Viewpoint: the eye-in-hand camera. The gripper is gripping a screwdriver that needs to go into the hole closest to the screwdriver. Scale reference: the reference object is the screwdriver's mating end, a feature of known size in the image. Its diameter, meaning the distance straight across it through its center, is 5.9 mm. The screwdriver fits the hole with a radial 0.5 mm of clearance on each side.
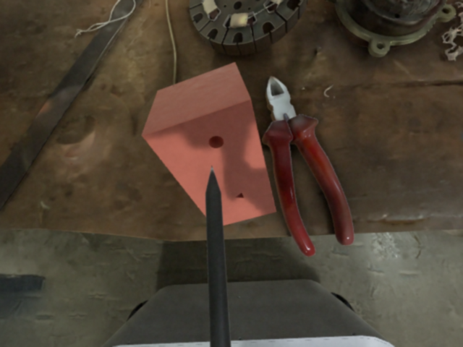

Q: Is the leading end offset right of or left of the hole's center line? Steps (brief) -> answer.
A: Leading end at [211, 164], hole at [216, 142]
Gap along the axis ≈ 15.5 mm
Pushed straight in, it lands at [210, 141]
Its miss has a component of 6.0 px left
Scale that way ≈ 2.2 px/mm
Offset = 6.0 / 2.2 = 2.7 mm
=> Left
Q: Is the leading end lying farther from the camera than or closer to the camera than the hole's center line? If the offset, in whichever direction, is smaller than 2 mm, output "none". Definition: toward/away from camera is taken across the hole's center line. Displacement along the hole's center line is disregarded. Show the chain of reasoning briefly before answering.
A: Leading end at [211, 164], hole at [216, 142]
Gap along the axis ≈ 15.5 mm
Pushed straight in, it lands at [210, 141]
Its miss has a component of 1.3 px closer to the camera
Scale that way ≈ 1.79 px/mm
Offset = 1.3 / 1.79 = 0.7 mm
=> none
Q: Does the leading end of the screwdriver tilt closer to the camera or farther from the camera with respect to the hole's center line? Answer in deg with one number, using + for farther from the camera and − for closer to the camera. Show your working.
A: If it were straight, the screwdriver would be seen about 43° from end-on
It's seen about 65° from end-on
Its tail end leans 65 - 43 = 22° farther from the camera, so its leading end points closer to the camera
=> -22
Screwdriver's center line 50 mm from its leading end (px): [219, 316]
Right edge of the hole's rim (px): [223, 141]
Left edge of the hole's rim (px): [208, 142]
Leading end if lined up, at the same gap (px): [218, 165]
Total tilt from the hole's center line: 22°
